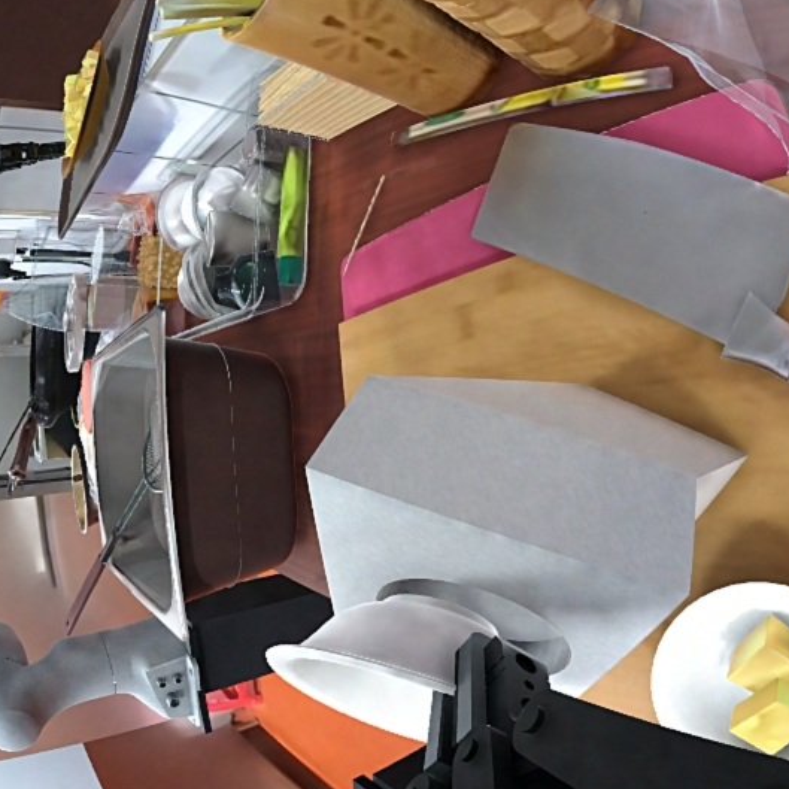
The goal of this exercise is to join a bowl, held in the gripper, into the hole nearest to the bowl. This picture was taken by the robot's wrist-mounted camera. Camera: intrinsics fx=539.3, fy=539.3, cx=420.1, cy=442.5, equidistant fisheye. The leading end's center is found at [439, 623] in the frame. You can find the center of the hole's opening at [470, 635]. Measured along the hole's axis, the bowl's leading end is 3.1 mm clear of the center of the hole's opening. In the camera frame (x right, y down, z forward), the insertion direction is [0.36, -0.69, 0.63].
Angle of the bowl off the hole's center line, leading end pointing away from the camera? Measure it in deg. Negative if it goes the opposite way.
-2

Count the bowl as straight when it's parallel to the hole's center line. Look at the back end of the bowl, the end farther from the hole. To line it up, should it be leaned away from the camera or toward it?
Toward it

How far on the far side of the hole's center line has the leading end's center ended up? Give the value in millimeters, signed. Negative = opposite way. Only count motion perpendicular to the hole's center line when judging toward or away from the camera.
-8.0

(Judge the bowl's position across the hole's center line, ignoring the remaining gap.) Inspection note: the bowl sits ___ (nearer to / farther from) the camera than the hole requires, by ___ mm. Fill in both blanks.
Nearer to, 8.0 mm

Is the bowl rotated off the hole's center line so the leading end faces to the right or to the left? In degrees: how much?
4° left

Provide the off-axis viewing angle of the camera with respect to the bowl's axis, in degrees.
70

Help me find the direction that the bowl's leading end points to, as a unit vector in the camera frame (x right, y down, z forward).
[0.30, -0.73, 0.61]

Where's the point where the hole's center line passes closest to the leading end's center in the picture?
[468, 642]

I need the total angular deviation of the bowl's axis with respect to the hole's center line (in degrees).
4
